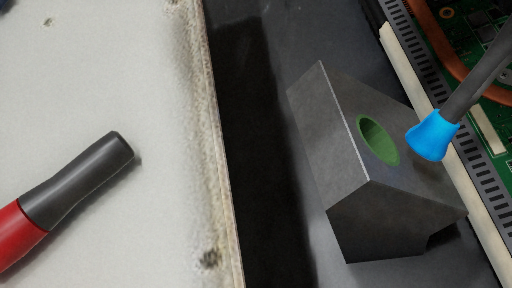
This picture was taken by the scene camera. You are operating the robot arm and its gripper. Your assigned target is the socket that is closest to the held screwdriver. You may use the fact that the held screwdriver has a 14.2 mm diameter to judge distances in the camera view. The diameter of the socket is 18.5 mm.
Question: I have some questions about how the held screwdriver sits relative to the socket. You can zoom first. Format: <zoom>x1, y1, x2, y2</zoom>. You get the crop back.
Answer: <zoom>262, 38, 512, 288</zoom>
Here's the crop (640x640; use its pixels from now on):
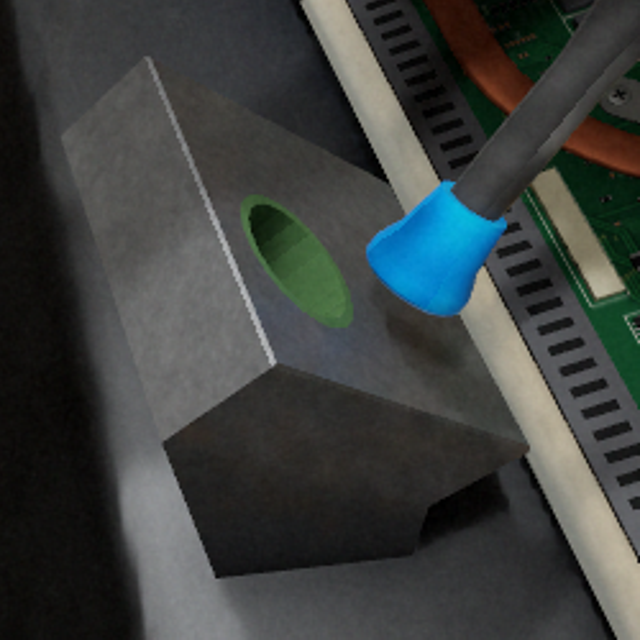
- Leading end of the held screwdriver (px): [408, 284]
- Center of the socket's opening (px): [297, 259]
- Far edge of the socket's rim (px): [319, 246]
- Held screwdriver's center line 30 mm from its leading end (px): [563, 96]
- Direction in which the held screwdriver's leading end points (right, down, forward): [-0.44, 0.75, 0.50]
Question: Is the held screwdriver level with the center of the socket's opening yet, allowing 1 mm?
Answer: No
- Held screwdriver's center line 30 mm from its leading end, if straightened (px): [616, 143]
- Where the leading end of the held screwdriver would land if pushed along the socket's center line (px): [357, 318]
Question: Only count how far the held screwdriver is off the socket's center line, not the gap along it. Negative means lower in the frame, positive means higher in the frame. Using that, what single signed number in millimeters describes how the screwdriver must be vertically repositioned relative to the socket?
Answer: +11 mm
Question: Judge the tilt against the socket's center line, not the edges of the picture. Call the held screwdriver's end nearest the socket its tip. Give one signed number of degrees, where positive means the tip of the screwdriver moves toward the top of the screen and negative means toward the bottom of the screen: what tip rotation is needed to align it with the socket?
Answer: 15
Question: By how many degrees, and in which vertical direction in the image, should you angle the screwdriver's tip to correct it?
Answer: 15° up
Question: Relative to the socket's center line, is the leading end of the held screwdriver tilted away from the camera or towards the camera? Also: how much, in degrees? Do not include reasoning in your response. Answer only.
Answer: Away, 1°
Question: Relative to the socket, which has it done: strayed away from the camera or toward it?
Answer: away
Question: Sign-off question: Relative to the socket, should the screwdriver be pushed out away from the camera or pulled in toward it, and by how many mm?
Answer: In toward the camera, 4 mm
